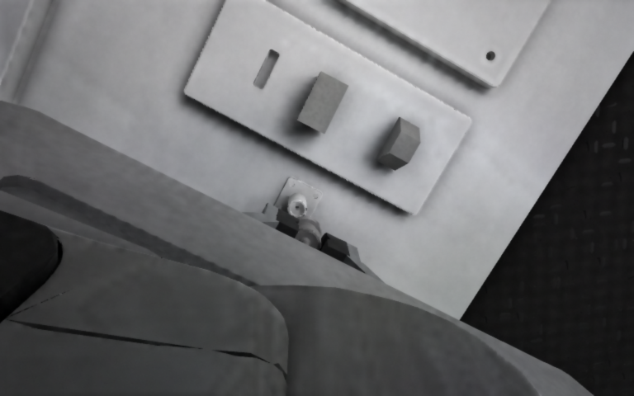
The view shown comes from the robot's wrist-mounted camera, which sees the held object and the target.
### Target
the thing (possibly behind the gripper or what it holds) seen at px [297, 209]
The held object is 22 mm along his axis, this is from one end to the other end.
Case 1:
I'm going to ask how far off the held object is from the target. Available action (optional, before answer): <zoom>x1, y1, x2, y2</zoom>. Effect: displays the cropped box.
<zoom>230, 180, 340, 290</zoom>
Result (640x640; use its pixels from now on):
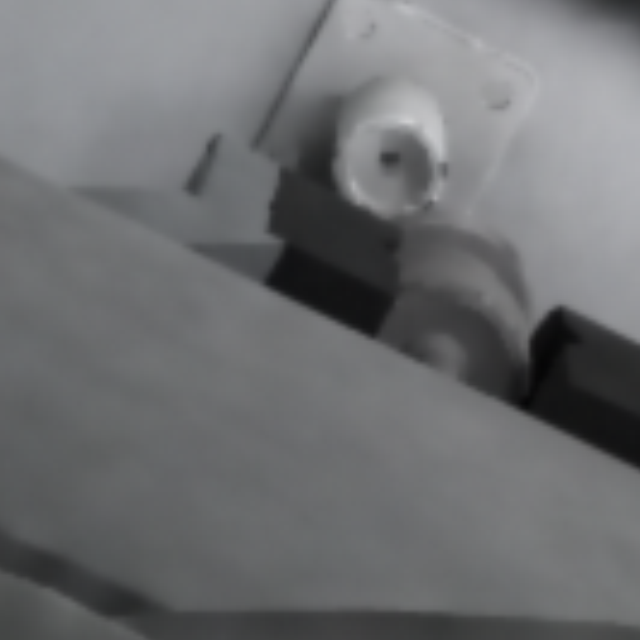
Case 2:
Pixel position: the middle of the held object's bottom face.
(433, 300)
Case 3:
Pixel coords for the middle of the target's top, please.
(389, 171)
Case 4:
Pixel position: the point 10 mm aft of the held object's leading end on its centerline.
(432, 349)
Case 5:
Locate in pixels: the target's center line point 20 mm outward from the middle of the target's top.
(387, 242)
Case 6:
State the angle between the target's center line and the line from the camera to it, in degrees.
14°
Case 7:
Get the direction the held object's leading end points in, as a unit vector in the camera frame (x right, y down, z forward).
[-0.02, -0.27, 0.96]
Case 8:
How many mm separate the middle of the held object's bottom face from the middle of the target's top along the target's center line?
Hard to tell from nearly end-on: roughly 0 to 9 mm. A look from the side would help.
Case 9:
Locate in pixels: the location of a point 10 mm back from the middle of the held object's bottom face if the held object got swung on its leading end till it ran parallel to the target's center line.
(434, 341)
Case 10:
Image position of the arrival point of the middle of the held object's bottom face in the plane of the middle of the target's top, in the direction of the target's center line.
(432, 295)
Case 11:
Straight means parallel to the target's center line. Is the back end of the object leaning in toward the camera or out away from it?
away
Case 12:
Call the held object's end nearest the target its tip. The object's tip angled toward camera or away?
toward
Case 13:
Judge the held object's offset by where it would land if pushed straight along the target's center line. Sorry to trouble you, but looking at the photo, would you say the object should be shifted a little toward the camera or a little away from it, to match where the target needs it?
toward
